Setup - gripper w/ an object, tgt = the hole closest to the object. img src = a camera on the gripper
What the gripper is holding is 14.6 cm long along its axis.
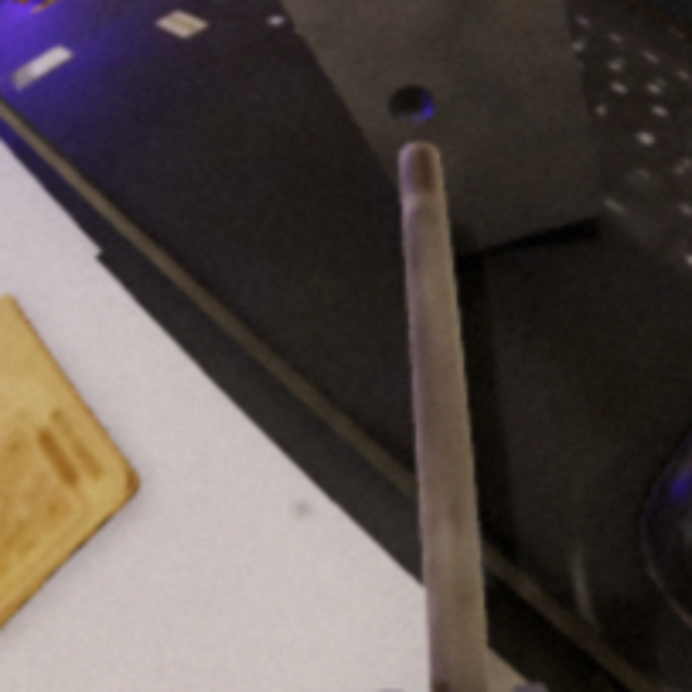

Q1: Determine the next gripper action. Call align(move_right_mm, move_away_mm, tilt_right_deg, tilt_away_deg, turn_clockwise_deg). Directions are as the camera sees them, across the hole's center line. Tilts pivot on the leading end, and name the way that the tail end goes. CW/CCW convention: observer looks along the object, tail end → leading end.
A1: align(0.7, 0.1, 4, 0, 0)
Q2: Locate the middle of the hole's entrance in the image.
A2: (411, 105)
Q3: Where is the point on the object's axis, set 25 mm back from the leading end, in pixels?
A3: (428, 253)
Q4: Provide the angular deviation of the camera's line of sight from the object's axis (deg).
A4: 43
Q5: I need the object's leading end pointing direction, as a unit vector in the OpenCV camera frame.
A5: [-0.04, -0.91, 0.40]
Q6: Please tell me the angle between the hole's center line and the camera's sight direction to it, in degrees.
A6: 39
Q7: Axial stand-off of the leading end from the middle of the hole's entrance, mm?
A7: 17 mm
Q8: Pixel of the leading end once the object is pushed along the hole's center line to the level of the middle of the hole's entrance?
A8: (408, 105)
